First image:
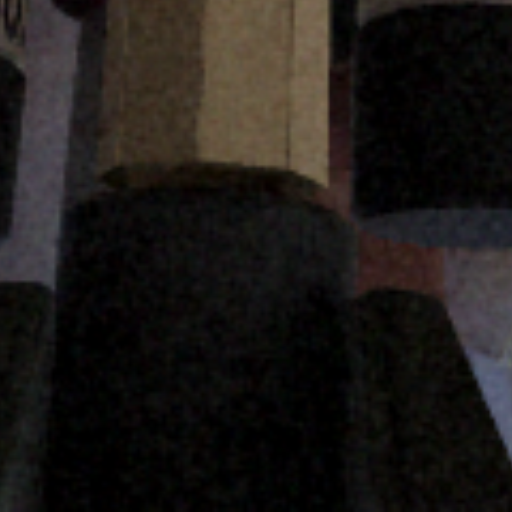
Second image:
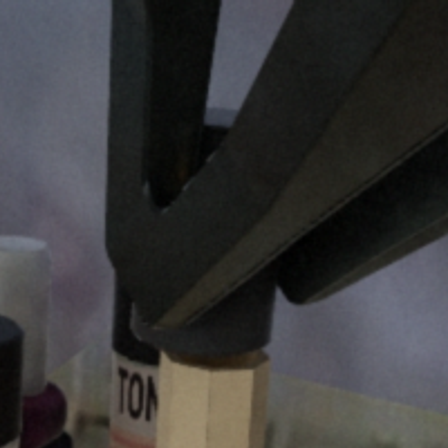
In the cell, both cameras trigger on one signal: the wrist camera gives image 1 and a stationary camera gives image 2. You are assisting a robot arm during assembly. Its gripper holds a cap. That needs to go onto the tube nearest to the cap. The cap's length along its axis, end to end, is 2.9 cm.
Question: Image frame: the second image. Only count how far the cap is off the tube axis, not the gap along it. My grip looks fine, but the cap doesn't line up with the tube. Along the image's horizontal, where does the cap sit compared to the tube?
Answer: To the left of it.
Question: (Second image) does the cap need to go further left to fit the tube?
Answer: no
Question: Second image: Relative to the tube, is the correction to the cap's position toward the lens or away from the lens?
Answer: Toward the lens
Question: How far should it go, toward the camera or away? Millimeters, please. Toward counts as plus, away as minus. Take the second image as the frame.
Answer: +3 mm
